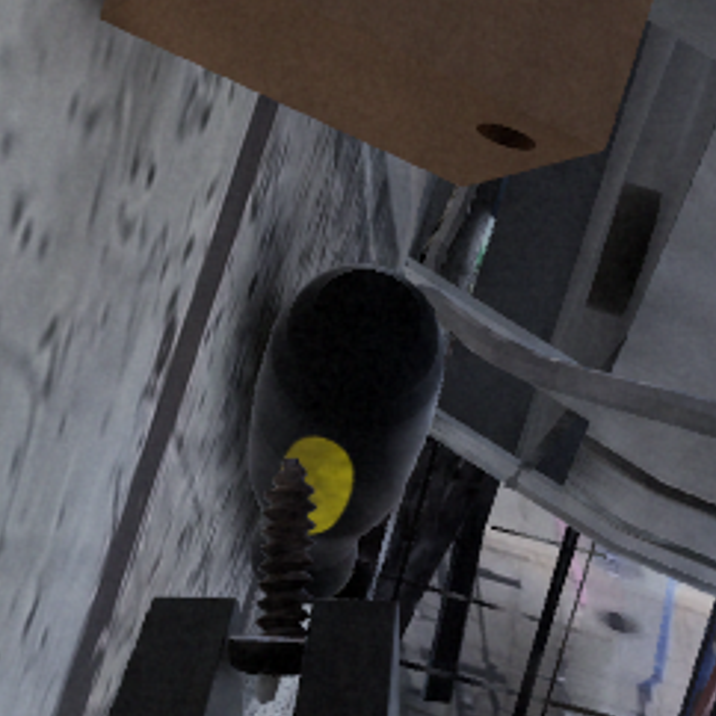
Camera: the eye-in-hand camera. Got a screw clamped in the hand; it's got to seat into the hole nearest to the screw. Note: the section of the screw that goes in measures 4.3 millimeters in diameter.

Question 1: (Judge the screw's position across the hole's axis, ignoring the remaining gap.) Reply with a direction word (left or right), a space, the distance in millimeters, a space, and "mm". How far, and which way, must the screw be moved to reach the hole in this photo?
right 8 mm
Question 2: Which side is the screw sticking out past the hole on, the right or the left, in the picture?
left
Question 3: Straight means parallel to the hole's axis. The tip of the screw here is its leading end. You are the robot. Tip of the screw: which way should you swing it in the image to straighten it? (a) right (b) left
a
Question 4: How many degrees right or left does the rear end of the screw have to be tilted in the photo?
15° left.
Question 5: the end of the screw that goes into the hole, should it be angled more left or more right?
right
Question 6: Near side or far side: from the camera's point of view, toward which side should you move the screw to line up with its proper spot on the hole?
Far side
